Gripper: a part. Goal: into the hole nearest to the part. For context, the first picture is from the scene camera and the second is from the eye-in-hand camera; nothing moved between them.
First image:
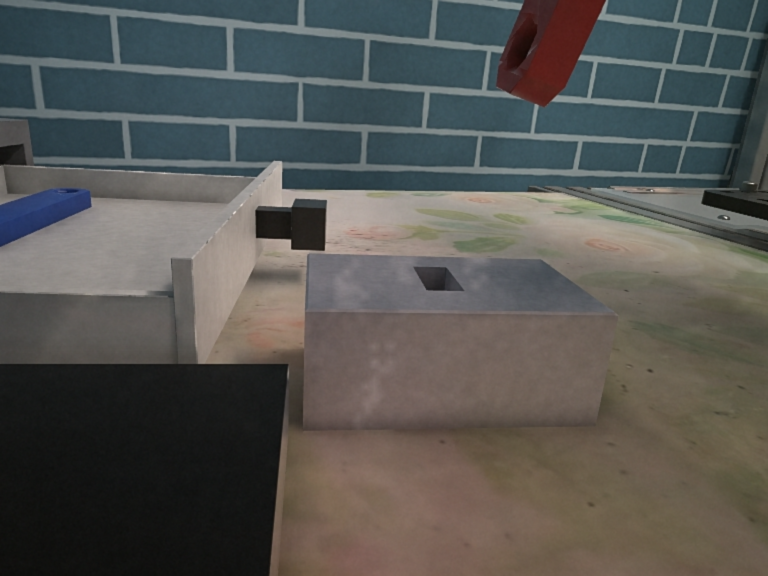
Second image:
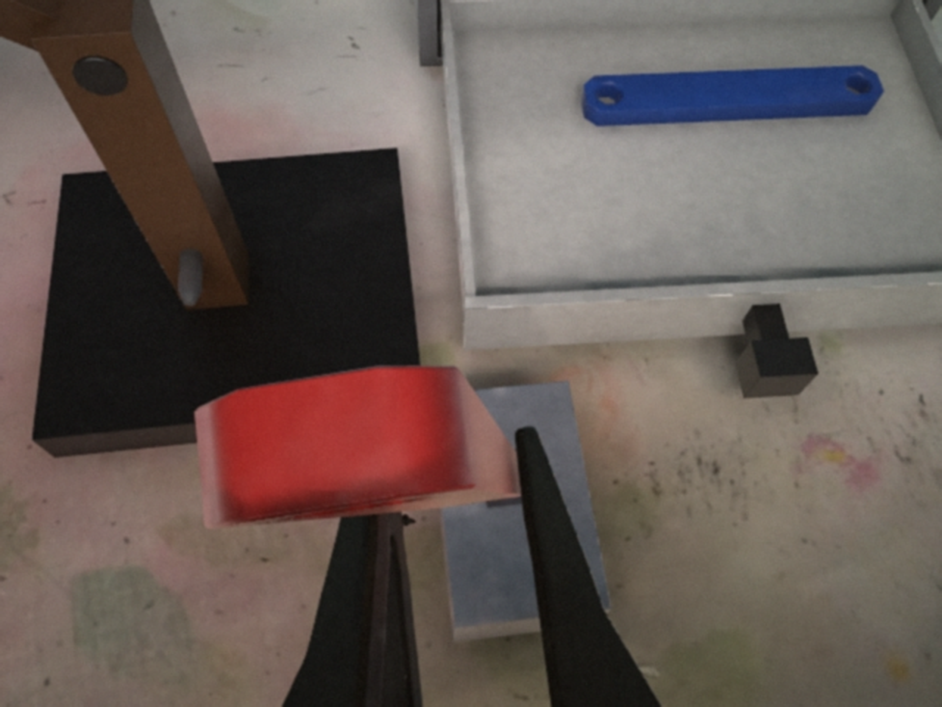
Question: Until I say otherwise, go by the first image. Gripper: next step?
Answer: Swing the part's rear end 17.2° left and 3.9° away from the camera, pivoting on its leading end. Move the part 14.9 mm left and 9.8 mm away from the camera. Then guide it straight in.
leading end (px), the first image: (519, 97)
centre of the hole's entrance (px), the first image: (437, 278)
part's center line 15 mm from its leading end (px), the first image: (550, 26)
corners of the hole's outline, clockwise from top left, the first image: (412, 266), (446, 267), (465, 291), (426, 290)
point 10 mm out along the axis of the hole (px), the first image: (440, 241)
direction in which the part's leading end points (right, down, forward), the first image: [-0.34, 0.85, 0.41]
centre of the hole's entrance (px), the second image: (518, 488)
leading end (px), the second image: (485, 483)
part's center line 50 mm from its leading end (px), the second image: (466, 478)
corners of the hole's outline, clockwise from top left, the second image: (482, 477), (548, 469), (553, 500), (486, 507)
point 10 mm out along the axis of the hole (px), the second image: (520, 478)
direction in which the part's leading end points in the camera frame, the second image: [0.09, 0.17, 0.98]
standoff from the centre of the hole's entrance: 46.8 mm
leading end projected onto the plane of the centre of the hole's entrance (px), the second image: (479, 530)
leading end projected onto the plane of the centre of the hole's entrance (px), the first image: (493, 295)
